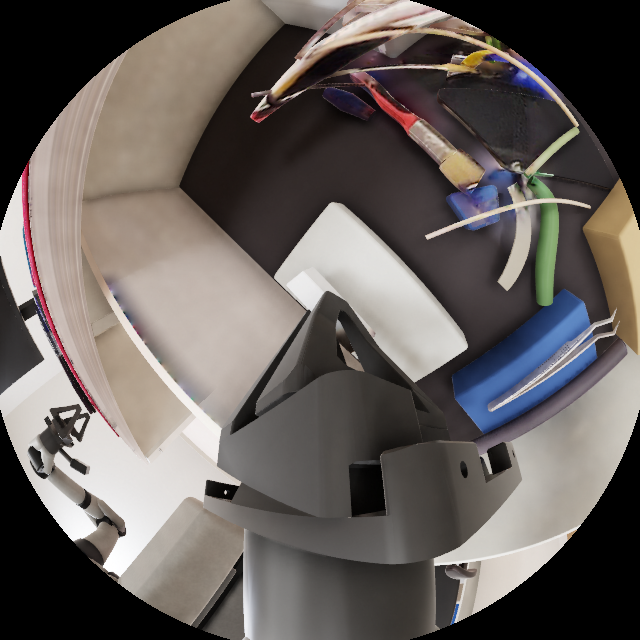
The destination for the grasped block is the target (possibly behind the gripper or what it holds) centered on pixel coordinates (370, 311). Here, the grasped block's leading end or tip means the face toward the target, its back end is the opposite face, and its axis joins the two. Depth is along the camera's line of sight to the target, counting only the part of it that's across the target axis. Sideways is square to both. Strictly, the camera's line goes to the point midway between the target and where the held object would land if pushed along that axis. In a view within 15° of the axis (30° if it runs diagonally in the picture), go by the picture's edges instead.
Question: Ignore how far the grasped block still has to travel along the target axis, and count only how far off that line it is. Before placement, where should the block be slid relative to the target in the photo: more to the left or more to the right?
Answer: It should be slid more to the right.

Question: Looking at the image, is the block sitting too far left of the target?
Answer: Yes

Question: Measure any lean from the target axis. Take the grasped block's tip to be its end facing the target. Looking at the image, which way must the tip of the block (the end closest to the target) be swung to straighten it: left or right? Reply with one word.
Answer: left

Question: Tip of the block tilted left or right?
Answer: Right

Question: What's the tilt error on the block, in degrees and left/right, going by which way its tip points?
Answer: 4° right
